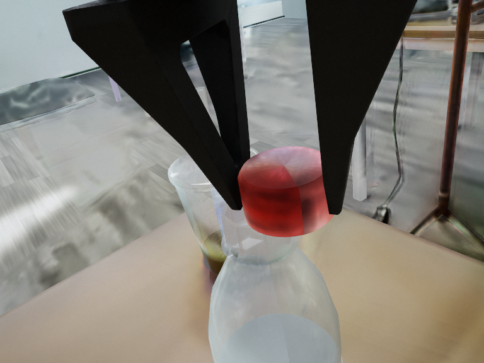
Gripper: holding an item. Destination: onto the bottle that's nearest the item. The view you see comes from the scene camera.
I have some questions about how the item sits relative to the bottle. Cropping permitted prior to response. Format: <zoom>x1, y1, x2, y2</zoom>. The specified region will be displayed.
<zoom>150, 70, 410, 330</zoom>
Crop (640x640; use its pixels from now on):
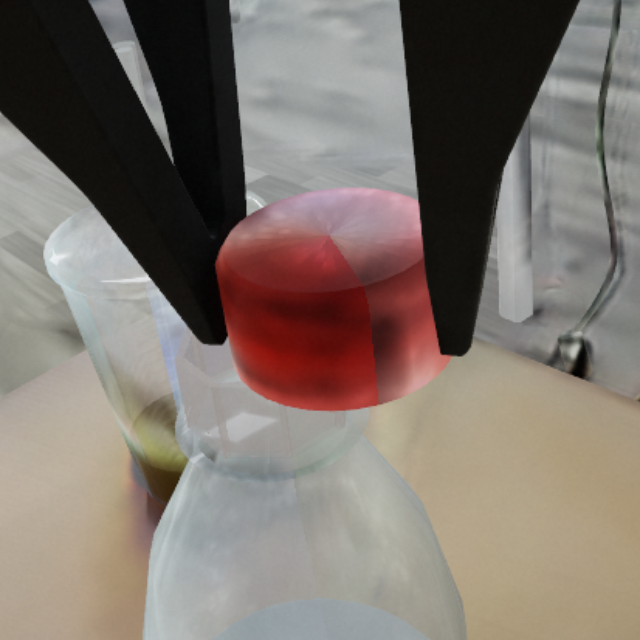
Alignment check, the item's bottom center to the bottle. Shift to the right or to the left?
Left
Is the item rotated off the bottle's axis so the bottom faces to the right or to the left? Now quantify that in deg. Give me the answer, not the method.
Right, 1°
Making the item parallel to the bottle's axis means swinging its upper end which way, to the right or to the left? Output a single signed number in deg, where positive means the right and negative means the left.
1
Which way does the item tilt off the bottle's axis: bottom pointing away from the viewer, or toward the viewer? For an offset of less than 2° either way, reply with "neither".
neither
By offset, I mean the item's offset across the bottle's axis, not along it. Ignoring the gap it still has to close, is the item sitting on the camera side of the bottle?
Yes
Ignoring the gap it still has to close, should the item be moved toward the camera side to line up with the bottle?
No
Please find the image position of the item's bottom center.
(341, 340)
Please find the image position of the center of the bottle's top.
(260, 339)
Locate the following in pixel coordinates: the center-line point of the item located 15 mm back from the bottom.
(329, 249)
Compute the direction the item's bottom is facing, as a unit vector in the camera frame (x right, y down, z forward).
[0.17, 0.86, 0.48]
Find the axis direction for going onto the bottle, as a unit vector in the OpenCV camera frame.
[0.15, 0.86, 0.48]
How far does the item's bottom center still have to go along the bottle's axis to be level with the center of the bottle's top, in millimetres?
5.3 mm
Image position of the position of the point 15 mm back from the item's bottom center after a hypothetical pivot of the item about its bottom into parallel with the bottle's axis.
(331, 248)
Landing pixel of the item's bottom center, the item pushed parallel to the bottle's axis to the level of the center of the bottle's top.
(345, 371)
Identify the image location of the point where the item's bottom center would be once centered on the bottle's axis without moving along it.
(255, 310)
